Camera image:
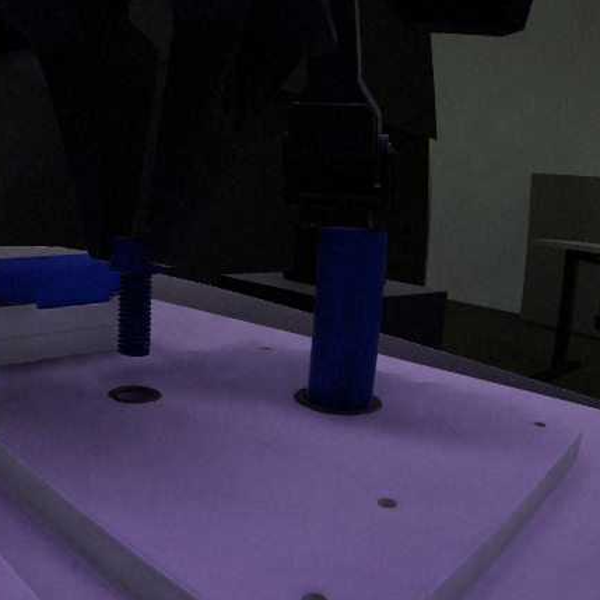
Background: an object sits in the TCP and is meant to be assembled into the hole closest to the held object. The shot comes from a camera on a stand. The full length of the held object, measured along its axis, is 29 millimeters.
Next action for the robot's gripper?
Move the object 9.0 mm toward the viewer. Then slide it straight in.
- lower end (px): (133, 353)
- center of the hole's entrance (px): (134, 394)
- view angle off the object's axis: 76 degrees
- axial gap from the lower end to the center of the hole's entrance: 7.7 mm
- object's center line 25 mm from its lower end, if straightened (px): (135, 253)
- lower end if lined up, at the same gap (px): (135, 363)
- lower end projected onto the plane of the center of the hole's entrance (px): (133, 382)
